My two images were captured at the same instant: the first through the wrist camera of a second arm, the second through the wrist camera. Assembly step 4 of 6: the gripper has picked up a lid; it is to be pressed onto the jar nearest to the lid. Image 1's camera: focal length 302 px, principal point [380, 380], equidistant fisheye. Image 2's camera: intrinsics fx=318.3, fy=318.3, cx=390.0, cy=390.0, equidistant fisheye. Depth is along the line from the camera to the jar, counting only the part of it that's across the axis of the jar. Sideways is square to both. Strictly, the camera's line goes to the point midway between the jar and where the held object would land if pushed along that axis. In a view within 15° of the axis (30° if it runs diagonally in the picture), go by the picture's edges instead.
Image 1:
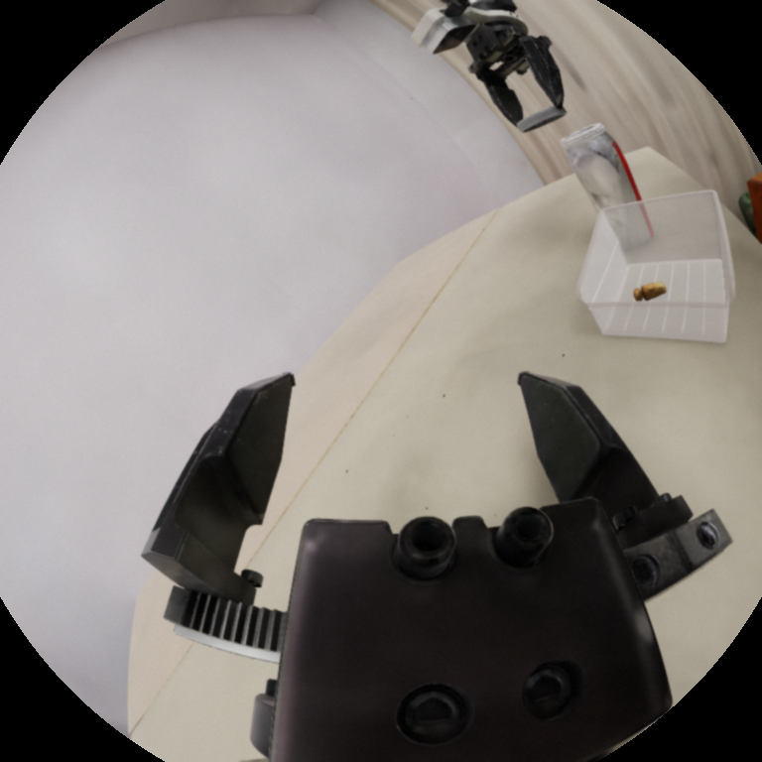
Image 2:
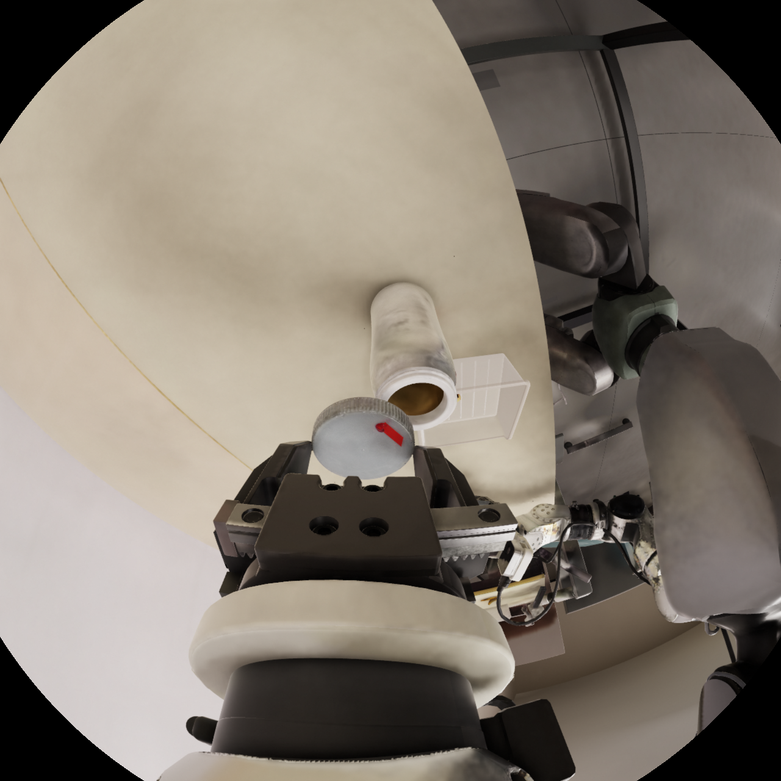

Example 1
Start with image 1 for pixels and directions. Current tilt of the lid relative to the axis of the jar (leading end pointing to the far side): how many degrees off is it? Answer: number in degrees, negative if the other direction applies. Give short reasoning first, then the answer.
If it were straight, the lid would be seen about 90° from end-on
It's seen about 95° from end-on
Its back end leans 95 - 90 = 5° to the far side, so its leading end points to the near side
Answer: -5
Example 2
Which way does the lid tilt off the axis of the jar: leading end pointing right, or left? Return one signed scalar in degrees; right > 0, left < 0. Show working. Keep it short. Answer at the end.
Leading end at [544, 123]
10 mm back along its center line: [538, 113]
If it were straight, that would be at [537, 114]
The difference has a component of 0.6 px right
At about 0.99 px/mm, that's 0.6 / 0.99 = 0.6 mm
Its back end leans asin(0.6 / 10) = 3° that way, so its leading end points left
Answer: -3
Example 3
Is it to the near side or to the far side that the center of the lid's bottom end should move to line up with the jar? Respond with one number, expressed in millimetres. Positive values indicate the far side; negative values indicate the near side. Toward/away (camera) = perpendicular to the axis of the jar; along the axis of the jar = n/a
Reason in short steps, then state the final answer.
Image 1: leading end at [544, 123], jar at [580, 131]
Image 2: leading end at [363, 436], jar at [417, 406]
Let g be the gap along the axis, d the offset away from image 1's camera, and s the offset to the right in image 1
s ≈ -25.6 mm
In image 1 it looks 20.9 mm out along the axis: 1.0 g + 0.07 d = 20.9
In image 2 it looks 11.0 mm out along the axis: 0.72 g - 0.65 d - 0.22 s = 11.0
Solving: g = 19.9 mm, d = 13.8 mm
Answer: -13.8
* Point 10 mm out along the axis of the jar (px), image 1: [574, 121]
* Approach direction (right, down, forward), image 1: [0.63, 0.67, 0.38]
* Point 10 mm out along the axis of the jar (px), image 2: [419, 419]
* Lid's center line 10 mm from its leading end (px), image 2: [363, 450]
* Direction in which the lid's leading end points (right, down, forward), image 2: [-0.05, -0.60, 0.80]
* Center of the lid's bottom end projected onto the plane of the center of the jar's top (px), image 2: [363, 407]
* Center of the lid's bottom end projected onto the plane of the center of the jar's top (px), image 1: [556, 141]
